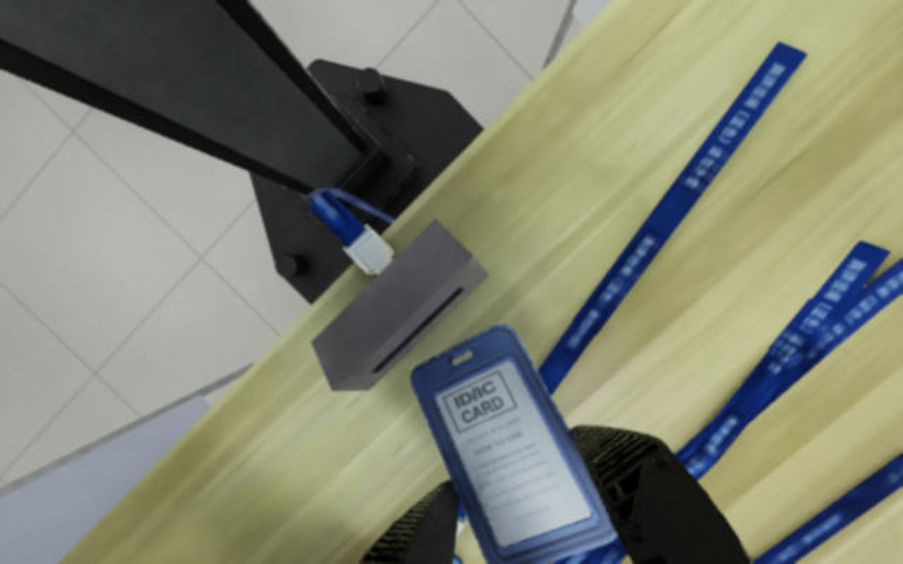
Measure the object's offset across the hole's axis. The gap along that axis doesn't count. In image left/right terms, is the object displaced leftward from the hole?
No

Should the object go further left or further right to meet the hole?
left

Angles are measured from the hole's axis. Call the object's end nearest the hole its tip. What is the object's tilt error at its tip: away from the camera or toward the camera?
The tip is off by 17° toward the camera.

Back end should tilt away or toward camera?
toward

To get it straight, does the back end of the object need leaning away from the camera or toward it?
Toward the camera

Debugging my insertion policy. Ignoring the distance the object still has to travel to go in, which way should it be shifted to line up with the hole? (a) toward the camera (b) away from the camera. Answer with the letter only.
a

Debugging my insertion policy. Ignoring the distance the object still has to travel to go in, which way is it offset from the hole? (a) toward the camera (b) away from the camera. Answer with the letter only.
b

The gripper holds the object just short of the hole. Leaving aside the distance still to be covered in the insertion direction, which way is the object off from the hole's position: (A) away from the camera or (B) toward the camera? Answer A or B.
A

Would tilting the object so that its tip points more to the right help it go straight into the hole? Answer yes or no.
no
